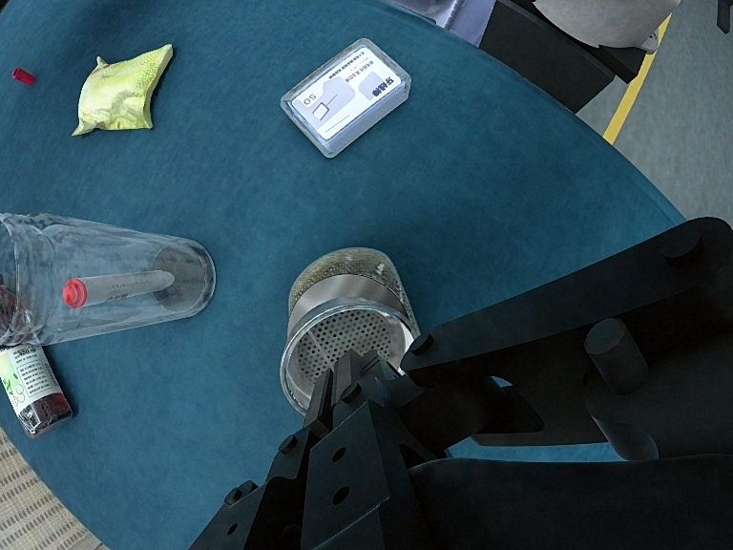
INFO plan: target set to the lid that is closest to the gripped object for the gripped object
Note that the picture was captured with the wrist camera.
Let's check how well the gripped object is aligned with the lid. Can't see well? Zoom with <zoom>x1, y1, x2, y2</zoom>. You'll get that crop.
<zoom>230, 220, 460, 450</zoom>
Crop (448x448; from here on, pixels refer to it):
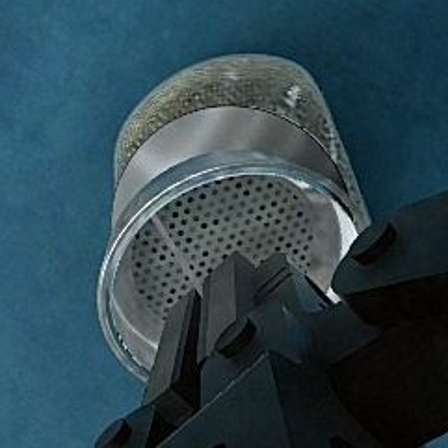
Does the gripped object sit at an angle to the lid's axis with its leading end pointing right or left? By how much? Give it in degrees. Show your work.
Leading end at (224, 255)
10 mm back along its center line: (237, 282)
If it were straight, that would be at (217, 267)
The difference has a component of 18.4 px right
At about 5.52 px/mm, that's 18.4 / 5.52 = 3.3 mm
Its rear end leans asin(3.3 / 10) = 19° that way, so its leading end points left
Final answer: left, 19 deg
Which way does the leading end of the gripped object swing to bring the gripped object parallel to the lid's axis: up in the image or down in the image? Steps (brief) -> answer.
Leading end at (224, 255)
10 mm back along its center line: (237, 282)
If it were straight, that would be at (217, 267)
The difference has a component of 16.9 px down in the image
At about 5.36 px/mm, that's 16.9 / 5.36 = 3.2 mm
Its rear end leans asin(3.2 / 10) = 19° that way, so its leading end points up in the image
Final answer: down
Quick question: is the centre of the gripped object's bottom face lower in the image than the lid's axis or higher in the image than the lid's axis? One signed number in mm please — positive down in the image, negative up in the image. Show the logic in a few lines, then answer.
Leading end at (224, 255), lid at (229, 228)
Gap along the axis ≈ 46.3 mm
Pushed straight on, it lands at (245, 219)
Its miss has a component of 8.8 px up in the image
Scale that way ≈ 3.83 px/mm
Offset = 8.8 / 3.83 = 2.3 mm
Final answer: -2.3
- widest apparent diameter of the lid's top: 245 px
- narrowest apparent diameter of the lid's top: 238 px
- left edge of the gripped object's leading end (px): (111, 272)
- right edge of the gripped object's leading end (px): (331, 238)
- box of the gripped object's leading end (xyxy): [110, 150, 331, 346]
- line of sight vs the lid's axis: 11 deg
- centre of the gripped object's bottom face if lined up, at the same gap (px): (203, 266)
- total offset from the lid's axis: 4.7 mm
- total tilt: 27 deg
